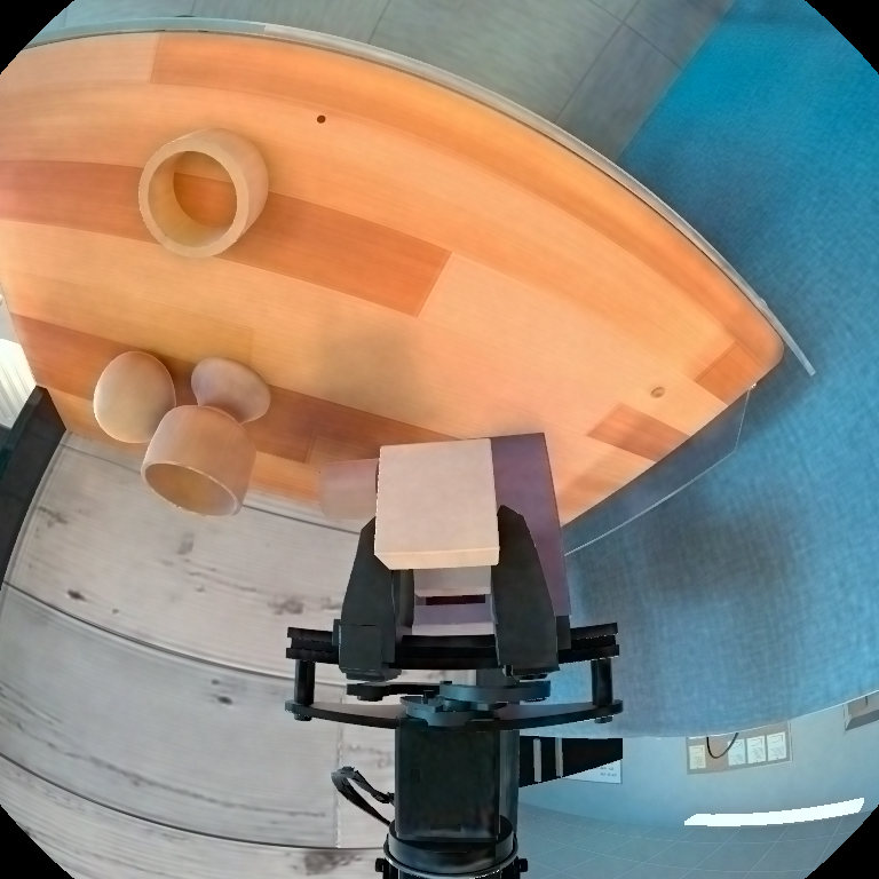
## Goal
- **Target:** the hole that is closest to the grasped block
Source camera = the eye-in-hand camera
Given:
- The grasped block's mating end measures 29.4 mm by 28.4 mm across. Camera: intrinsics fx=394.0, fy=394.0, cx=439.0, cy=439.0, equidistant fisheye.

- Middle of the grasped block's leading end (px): (455, 558)
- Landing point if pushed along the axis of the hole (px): (461, 573)
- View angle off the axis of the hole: 20°
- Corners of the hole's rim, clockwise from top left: (417, 540), (482, 536), (485, 603), (414, 605)

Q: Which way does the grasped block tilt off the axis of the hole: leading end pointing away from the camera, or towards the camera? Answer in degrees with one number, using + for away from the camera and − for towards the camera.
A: 6

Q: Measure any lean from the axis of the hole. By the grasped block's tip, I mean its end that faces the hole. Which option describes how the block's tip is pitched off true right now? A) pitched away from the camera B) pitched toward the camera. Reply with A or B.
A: A
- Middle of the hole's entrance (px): (449, 570)
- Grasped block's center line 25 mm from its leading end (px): (449, 539)

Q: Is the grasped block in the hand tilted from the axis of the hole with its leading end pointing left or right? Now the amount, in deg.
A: 0°

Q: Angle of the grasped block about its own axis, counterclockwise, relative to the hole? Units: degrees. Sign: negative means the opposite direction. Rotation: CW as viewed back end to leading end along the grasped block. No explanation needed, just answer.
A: 0
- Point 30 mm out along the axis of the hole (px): (438, 544)

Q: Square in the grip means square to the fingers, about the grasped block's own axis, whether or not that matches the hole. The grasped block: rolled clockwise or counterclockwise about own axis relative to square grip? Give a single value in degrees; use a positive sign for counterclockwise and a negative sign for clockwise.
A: 1

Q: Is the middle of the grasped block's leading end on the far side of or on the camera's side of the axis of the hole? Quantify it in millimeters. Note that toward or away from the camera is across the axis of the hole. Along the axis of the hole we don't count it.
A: 2.9 mm to the camera's side

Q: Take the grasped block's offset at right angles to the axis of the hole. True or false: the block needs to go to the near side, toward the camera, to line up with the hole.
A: False
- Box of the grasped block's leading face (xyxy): [418, 519, 495, 597]
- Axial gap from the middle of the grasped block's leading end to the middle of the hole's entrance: 19.0 mm
